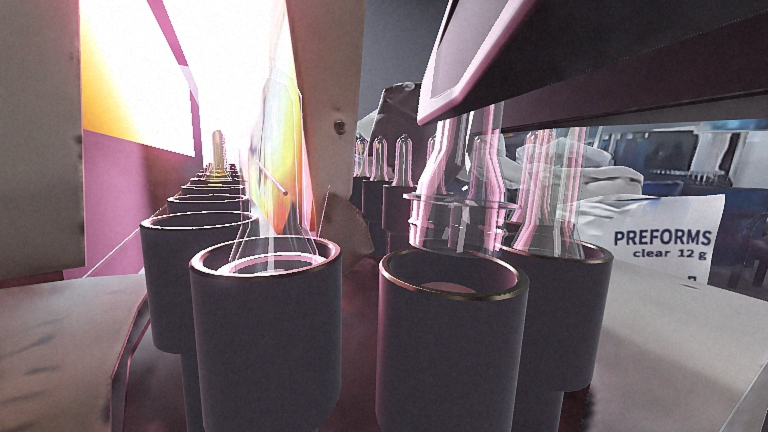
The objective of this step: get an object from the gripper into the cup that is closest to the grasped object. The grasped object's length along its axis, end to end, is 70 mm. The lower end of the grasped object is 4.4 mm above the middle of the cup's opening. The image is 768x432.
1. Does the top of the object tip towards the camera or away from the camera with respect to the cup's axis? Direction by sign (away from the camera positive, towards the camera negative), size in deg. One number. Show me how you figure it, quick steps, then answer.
If it were straight, the object would be seen about 75° from end-on
It's seen about 80° from end-on
Its top leans 80 - 75 = 5° away from the camera, so its bottom points towards the camera
Final answer: 5

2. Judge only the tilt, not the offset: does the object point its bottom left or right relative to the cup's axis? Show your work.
Bottom at x=453, y=246
30 mm back along its center line: x=466, y=139
If it were straight, that would be at x=461, y=137
The difference has a component of 4.8 px right
At about 3.86 px/mm, that's 4.8 / 3.86 = 1.2 mm
Its top leans asin(1.2 / 30) = 2° that way, so its bottom points left
Final answer: left

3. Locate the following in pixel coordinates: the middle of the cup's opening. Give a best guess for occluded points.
x=450, y=265

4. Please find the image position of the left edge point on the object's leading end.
x=409, y=240

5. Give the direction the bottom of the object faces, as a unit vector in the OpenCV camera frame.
[-0.09, 0.99, 0.09]

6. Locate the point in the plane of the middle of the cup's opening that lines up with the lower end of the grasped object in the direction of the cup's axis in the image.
x=452, y=261

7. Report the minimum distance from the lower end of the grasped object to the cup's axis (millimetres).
3.1 mm
